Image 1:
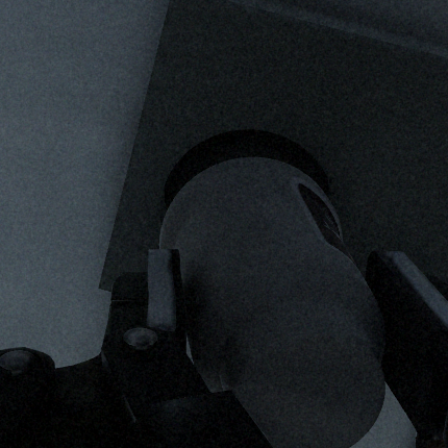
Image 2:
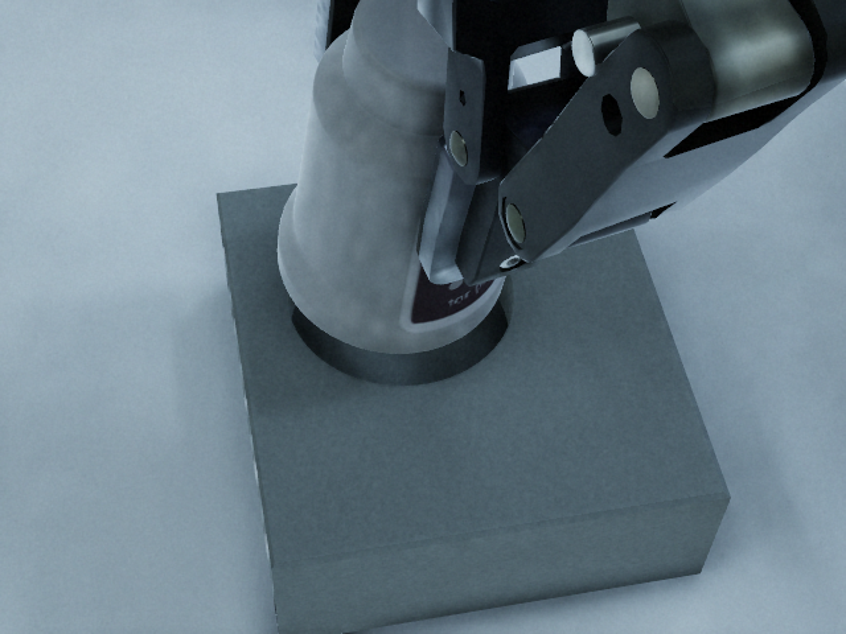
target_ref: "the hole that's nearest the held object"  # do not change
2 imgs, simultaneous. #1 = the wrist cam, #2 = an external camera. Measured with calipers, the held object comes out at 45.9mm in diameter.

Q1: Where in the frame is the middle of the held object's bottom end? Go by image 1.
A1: [247, 241]
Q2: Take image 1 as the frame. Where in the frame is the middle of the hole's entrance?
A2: [245, 213]
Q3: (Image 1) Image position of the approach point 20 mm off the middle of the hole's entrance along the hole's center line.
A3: [246, 243]
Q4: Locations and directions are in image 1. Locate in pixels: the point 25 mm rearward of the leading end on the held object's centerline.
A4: [262, 282]
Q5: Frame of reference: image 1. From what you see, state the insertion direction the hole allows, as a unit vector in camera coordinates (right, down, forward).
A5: [0.12, -0.34, 0.93]
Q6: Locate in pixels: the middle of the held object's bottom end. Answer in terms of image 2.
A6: [391, 258]
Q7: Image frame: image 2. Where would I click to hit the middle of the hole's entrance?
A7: [400, 292]
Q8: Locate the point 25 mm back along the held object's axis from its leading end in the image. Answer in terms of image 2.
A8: [405, 185]
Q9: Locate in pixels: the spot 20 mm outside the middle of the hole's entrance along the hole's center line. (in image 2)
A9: [402, 231]
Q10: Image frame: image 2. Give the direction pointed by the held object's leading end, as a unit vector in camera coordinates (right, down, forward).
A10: [-0.12, 0.51, 0.85]
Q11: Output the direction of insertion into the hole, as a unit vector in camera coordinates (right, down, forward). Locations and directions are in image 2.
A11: [-0.03, 0.59, 0.80]
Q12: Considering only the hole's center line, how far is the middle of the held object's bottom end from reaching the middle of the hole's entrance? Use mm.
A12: 13.0 mm
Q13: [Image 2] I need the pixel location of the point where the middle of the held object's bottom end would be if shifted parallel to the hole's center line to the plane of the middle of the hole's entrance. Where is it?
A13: [390, 297]
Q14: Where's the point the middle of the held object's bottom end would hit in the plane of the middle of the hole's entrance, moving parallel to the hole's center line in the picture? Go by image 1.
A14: [246, 221]
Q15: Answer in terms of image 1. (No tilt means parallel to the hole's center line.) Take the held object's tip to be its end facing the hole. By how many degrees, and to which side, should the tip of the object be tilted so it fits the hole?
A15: 7° to the right
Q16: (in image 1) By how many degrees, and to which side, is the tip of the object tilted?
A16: 7° to the left
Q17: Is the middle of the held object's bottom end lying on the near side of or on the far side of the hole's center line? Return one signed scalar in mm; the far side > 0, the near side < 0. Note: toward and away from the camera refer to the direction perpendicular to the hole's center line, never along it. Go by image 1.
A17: 2.5
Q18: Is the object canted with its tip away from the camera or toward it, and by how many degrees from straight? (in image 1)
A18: Tip away from the camera, 2°
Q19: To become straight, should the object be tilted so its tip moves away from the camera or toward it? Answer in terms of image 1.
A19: It should be tilted so its tip moves toward the camera.
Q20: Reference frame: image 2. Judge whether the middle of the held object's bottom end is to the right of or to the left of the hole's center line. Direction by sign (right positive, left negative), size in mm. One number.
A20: -2.1
